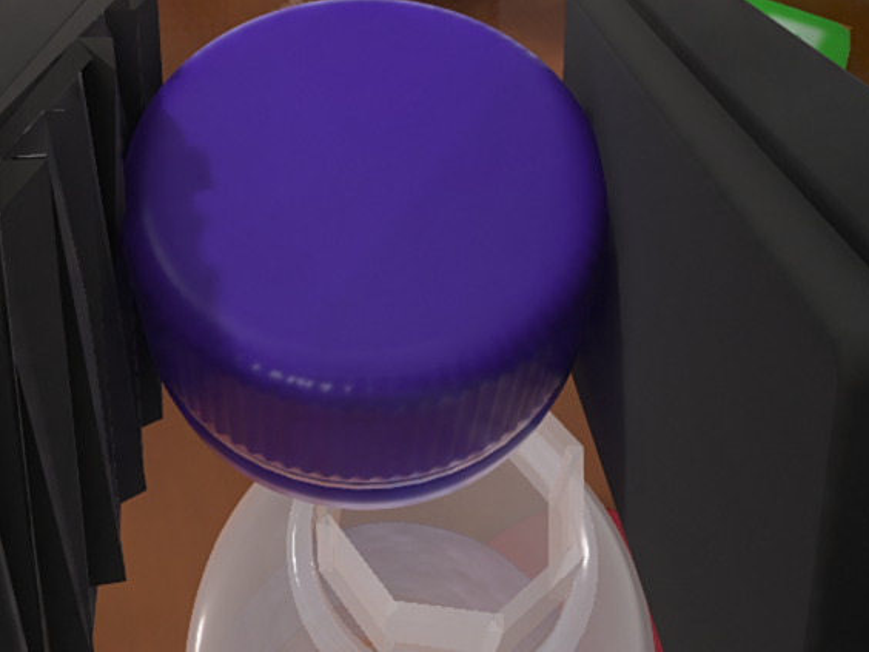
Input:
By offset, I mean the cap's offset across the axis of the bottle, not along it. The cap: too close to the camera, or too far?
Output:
Too far
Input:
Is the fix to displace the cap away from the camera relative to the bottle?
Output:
No
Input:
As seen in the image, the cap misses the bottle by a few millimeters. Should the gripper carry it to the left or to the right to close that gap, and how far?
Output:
To the right, 8.7 mm
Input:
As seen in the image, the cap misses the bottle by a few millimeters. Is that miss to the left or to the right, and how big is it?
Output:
To the left, 8.7 mm
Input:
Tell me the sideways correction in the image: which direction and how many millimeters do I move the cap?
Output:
Right, 8.7 mm
